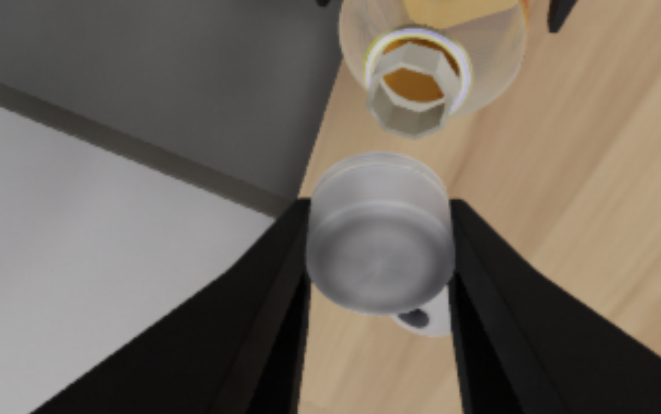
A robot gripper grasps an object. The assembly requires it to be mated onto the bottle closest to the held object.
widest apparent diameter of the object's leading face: 140 px
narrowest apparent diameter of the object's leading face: 111 px
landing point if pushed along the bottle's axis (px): [407, 118]
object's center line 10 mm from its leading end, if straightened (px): [369, 244]
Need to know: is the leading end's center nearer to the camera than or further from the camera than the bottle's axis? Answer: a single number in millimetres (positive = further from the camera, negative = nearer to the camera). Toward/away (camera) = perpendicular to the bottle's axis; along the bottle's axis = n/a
4.7
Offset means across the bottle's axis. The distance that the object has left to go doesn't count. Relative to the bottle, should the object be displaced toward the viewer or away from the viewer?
Toward the viewer
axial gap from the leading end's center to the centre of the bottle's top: 37.3 mm
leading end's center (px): [379, 210]
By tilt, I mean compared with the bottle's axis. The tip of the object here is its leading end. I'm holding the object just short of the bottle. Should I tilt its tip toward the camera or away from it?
Toward the camera.
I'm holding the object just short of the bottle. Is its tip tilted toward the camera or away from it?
Away from the camera.
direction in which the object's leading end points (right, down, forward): [0.02, -0.46, 0.89]
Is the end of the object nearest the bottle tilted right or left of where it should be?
left
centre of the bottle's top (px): [408, 102]
